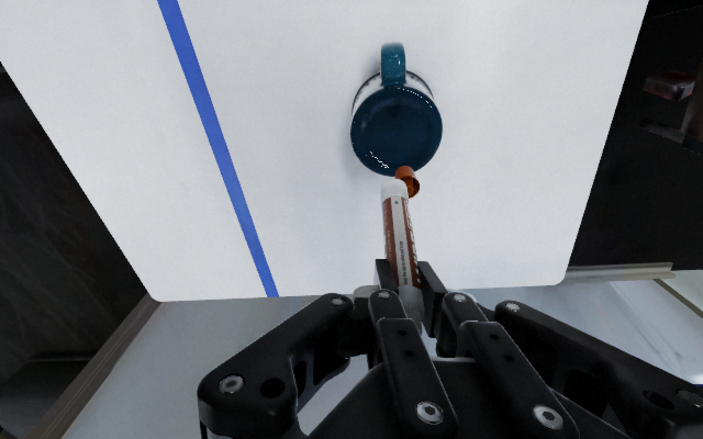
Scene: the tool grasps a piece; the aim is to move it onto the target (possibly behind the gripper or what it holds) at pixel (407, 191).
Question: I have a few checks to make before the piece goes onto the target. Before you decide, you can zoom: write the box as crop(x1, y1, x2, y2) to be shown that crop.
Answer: crop(350, 140, 460, 250)
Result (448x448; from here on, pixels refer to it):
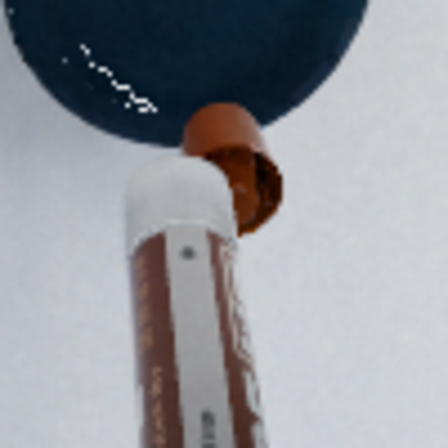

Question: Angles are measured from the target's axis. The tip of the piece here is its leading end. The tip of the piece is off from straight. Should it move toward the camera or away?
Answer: away

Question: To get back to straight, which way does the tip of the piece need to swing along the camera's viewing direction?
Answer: Away from the camera

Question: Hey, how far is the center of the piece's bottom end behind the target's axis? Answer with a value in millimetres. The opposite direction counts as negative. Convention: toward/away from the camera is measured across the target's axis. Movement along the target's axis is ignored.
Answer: -8.3

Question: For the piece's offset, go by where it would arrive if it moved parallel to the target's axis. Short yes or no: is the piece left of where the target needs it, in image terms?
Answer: Yes

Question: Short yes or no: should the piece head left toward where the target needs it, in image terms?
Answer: No

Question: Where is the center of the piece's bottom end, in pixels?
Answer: (175, 197)

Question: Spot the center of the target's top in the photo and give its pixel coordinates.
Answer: (232, 207)

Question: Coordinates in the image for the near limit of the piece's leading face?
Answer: (169, 155)

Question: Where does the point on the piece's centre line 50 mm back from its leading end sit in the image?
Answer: (200, 432)

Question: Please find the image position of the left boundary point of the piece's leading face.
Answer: (121, 205)

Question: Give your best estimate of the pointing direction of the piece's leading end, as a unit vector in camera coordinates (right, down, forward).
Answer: [0.02, -0.71, 0.70]

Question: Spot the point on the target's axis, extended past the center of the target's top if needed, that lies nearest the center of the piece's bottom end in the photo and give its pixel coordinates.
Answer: (237, 234)

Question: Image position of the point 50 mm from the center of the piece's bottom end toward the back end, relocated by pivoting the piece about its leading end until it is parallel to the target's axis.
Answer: (189, 370)
